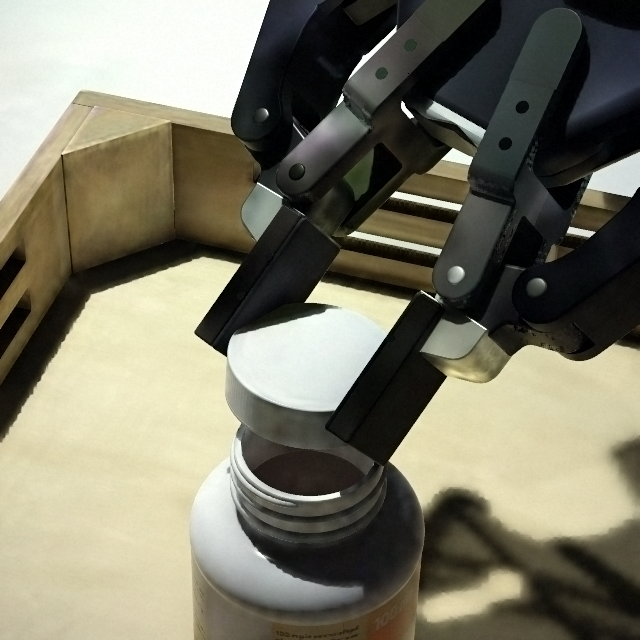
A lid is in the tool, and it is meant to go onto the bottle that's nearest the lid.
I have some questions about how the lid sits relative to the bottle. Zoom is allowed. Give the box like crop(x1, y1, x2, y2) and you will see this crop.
crop(120, 230, 470, 580)
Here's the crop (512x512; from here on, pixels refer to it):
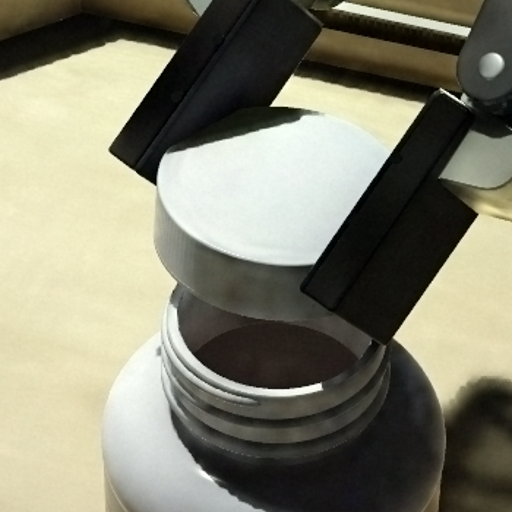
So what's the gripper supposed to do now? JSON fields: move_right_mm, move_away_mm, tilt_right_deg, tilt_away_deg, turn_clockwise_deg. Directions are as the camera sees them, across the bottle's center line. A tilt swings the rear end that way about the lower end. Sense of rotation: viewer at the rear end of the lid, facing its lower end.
{"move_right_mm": 0.1, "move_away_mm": -12.6, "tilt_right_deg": -3, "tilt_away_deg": -4, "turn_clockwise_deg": 0}
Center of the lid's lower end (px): (278, 237)
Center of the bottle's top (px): (276, 315)
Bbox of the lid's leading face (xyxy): [153, 159, 403, 322]
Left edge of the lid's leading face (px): (153, 229)
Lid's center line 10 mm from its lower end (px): (283, 189)
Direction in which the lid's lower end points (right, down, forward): [-0.07, 0.79, 0.61]
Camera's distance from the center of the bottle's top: 40.7 cm
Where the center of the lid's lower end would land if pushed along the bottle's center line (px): (278, 259)
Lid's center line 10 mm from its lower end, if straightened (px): (280, 191)
